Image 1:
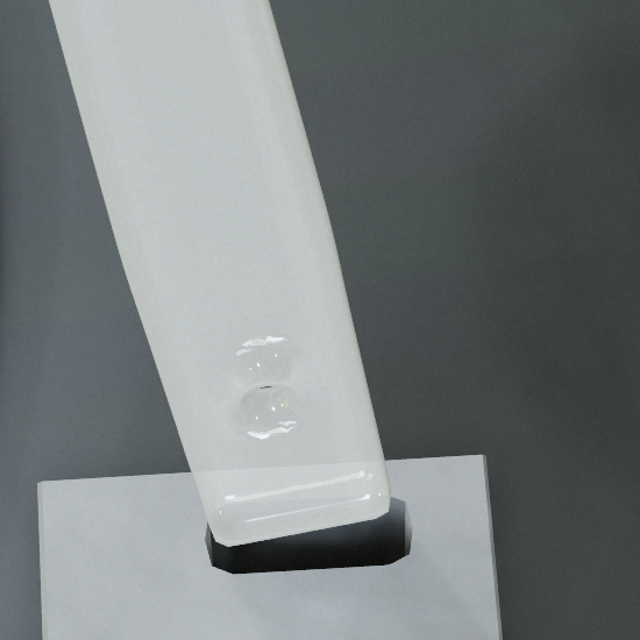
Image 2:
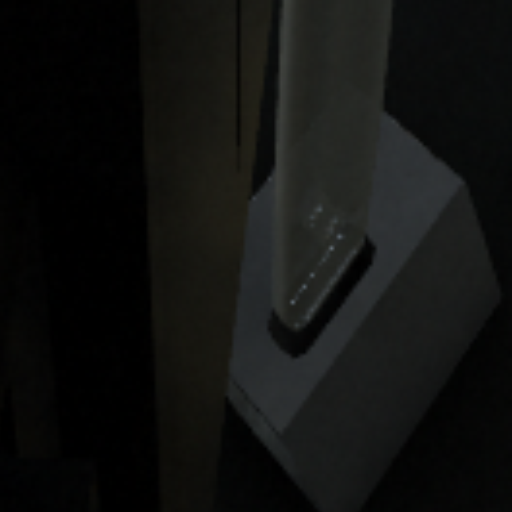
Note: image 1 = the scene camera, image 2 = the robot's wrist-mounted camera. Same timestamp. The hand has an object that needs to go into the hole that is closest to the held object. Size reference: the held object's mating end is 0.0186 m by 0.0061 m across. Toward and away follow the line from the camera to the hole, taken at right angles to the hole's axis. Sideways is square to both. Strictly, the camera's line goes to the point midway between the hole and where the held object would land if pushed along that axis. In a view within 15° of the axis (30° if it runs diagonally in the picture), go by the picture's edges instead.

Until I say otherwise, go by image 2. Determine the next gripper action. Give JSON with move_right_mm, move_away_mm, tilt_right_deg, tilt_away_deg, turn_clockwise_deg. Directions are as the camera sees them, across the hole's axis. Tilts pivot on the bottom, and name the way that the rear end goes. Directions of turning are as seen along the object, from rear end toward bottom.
{"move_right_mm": -0.5, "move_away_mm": -0.1, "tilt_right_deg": -12, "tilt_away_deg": 8, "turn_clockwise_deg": 4}
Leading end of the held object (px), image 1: (303, 517)
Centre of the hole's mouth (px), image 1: (308, 534)
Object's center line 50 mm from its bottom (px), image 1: (202, 172)
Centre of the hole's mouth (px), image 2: (322, 287)
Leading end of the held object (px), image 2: (319, 275)
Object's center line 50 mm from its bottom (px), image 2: (332, 120)
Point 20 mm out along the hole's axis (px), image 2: (293, 228)
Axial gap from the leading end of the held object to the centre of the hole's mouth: 4 mm
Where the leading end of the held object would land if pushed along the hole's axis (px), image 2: (324, 285)
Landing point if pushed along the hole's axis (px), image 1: (303, 533)
